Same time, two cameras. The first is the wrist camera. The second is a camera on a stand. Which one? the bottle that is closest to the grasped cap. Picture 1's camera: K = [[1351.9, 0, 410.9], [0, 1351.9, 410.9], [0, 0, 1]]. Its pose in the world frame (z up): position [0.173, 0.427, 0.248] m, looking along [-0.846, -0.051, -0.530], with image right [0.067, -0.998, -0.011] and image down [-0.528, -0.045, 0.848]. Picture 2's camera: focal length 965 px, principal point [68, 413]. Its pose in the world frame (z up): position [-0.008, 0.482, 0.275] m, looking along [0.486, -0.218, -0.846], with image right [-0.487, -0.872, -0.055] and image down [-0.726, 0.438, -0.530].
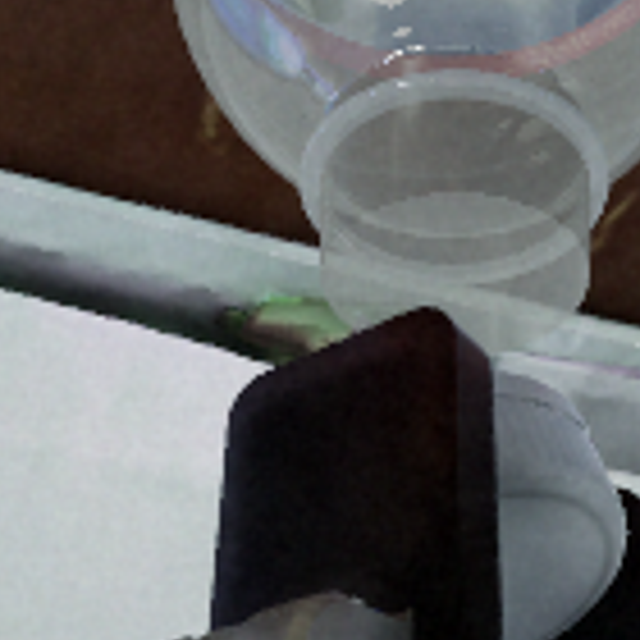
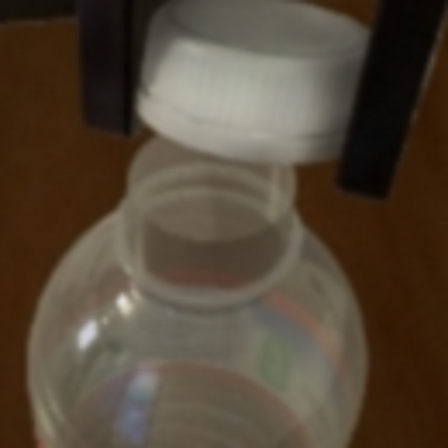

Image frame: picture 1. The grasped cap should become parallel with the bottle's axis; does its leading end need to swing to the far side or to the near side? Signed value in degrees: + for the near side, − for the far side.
12
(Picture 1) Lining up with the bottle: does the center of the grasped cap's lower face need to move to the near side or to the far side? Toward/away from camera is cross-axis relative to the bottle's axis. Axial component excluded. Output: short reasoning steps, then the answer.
Picture 1: leading end at [435, 488], bottle at [454, 282]
Picture 2: leading end at [246, 117], bottle at [211, 178]
Let g be the gap along the axis, d the offset away from picture 1's camera, and s the offset to the right in picture 1
s ≈ -1.8 mm
In picture 1 it looks 18.3 mm out along the axis: 0.79 g + 0.61 d + 0.01 s = 18.3
In picture 2 it looks 7.8 mm out along the axis: 0.72 g - 0.51 d + 0.47 s = 7.8
Solving: g = 17.4 mm, d = 7.6 mm
Answer: Near side
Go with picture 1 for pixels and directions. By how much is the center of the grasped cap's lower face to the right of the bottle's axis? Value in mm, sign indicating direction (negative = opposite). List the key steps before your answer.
Leading end at [435, 488], bottle at [454, 282]
Gap along the axis ≈ 17.4 mm
Pushed straight on, it lands at [435, 329]
Its miss has a component of 19.3 px left
Scale that way ≈ 10.68 px/mm
Offset = 19.3 / 10.68 = 1.8 mm
Answer: -1.8
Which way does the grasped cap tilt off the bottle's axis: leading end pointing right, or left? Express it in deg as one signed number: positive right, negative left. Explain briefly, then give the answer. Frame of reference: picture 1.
Leading end at [435, 488]
10 mm back along its center line: [471, 574]
If it were straight, that would be at [435, 591]
The difference has a component of 35.7 px right
At about 11.8 px/mm, that's 35.7 / 11.8 = 3.0 mm
Its tail end leans asin(3.0 / 10) = 17° that way, so its leading end points left
Answer: -17
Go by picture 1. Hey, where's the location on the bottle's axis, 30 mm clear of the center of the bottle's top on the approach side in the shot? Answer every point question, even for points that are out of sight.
[457, 582]
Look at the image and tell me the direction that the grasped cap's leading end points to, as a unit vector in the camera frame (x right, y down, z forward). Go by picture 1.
[-0.29, -0.68, 0.67]
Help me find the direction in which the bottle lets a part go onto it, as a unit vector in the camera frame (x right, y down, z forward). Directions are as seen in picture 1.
[0.01, -0.85, 0.53]
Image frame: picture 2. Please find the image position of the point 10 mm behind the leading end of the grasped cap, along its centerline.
[263, 37]
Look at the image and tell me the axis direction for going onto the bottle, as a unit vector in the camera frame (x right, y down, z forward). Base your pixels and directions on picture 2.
[0.05, 0.53, 0.85]
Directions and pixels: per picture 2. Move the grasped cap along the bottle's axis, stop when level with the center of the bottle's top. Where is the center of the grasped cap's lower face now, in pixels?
[234, 213]
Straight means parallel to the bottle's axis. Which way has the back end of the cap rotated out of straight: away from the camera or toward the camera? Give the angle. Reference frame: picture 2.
Away from the camera, 21°
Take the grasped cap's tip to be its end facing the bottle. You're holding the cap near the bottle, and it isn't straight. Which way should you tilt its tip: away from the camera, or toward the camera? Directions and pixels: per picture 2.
away
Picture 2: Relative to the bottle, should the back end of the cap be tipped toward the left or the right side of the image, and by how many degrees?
Toward the left side, 5 degrees
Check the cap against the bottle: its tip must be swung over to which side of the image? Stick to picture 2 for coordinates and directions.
Right
